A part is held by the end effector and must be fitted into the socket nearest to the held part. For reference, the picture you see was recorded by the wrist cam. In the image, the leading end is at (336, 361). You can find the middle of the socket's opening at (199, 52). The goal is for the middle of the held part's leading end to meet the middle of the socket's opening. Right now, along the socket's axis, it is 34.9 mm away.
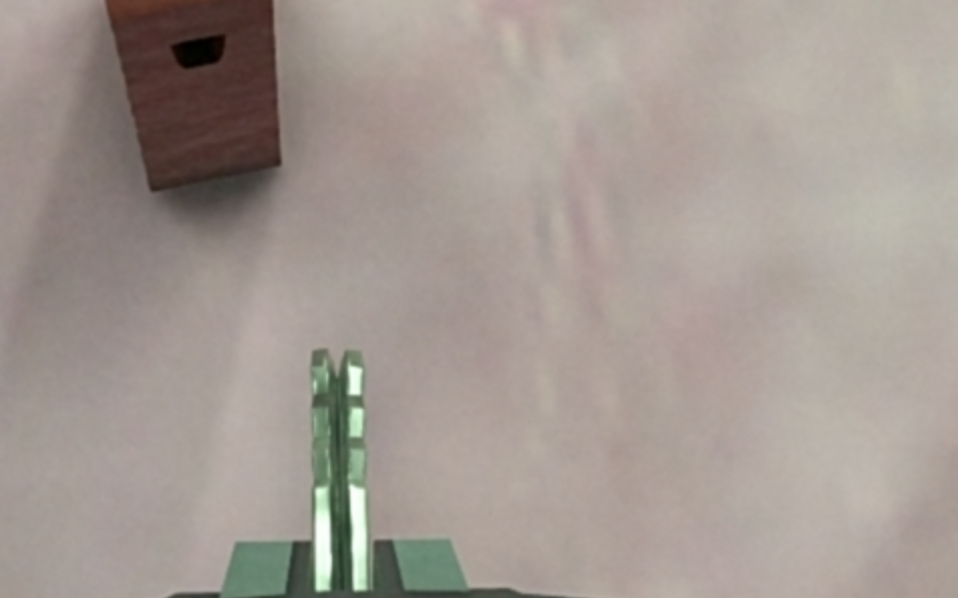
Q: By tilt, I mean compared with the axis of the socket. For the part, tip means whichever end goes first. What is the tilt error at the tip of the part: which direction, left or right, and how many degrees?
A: Right, 10°

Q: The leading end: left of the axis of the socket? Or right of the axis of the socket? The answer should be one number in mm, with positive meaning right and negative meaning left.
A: +6.7

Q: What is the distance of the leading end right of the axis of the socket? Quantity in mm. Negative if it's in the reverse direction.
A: +6.7

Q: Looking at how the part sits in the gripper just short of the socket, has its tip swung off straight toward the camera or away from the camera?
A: Its tip has swung 26° away from the camera.

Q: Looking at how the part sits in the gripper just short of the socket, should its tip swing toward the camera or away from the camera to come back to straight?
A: Its tip should swing 26° toward the camera.

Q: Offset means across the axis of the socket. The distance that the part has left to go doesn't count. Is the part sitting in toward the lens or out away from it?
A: out

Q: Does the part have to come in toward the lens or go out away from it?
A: in

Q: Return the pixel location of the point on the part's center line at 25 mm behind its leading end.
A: (340, 571)

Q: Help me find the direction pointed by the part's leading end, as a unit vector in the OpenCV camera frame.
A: [-0.03, -0.72, 0.69]

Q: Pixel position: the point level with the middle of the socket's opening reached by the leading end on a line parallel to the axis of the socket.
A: (264, 49)

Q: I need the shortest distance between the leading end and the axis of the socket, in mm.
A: 7.3 mm
